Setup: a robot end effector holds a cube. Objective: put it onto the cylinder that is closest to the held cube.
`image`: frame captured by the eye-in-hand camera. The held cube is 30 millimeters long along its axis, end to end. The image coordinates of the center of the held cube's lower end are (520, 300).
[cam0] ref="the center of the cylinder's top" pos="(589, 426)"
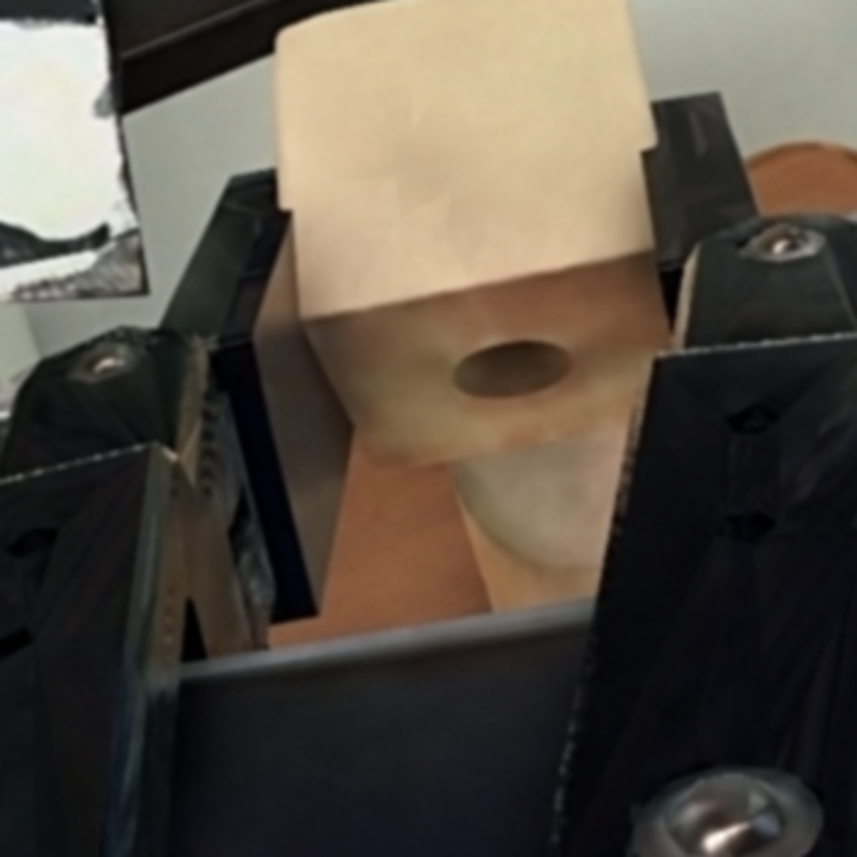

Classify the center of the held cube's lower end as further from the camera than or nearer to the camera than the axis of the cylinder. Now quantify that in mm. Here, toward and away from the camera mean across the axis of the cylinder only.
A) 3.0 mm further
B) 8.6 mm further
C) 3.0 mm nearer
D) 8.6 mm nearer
A
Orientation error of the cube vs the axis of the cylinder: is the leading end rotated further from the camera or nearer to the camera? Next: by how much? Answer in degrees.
Nearer, 1.0°
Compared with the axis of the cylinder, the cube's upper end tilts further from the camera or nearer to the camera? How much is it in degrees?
Further, 1.0°
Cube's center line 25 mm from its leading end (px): (471, 159)
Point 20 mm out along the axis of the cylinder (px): (576, 338)
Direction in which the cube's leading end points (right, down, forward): [0.16, 0.60, 0.78]
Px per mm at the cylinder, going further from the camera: 9.6
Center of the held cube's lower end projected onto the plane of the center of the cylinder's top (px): (540, 405)
